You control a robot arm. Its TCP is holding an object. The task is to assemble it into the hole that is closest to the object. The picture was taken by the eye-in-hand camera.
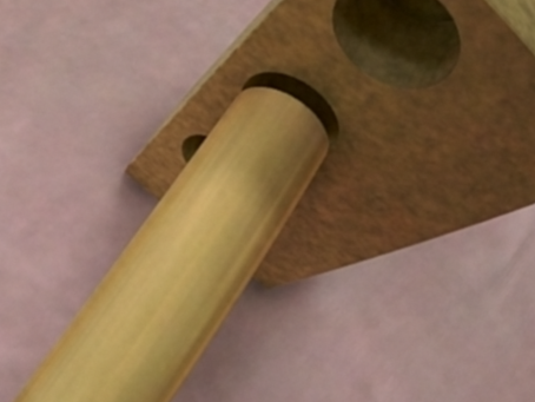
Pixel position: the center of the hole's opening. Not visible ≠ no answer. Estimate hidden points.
(289, 115)

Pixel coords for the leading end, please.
(282, 123)

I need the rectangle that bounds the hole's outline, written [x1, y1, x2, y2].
[241, 72, 339, 154]

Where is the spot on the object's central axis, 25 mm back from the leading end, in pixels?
(229, 203)

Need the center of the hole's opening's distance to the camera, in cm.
14.7 cm

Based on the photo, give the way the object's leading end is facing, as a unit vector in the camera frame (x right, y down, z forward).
[0.55, -0.74, 0.38]

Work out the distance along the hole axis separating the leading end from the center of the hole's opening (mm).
3.2 mm

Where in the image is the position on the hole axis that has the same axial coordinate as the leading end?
(283, 124)

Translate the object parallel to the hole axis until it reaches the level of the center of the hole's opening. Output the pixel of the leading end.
(288, 115)

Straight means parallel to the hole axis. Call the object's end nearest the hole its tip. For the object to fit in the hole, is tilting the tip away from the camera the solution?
Yes

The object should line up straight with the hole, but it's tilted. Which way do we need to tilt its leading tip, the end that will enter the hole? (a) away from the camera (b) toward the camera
a
